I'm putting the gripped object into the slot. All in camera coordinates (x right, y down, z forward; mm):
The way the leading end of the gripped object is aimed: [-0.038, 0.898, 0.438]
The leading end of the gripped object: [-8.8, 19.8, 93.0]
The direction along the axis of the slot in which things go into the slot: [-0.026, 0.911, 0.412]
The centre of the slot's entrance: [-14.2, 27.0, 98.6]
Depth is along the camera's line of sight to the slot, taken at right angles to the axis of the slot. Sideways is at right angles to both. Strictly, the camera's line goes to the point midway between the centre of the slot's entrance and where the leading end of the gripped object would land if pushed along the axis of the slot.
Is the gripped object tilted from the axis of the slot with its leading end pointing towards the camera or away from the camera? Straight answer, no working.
away
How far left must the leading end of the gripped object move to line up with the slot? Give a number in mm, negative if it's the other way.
5
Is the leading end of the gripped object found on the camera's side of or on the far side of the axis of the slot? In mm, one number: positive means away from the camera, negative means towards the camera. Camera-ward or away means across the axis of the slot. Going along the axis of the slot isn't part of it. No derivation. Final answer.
-3
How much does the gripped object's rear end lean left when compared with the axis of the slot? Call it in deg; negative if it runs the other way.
-1
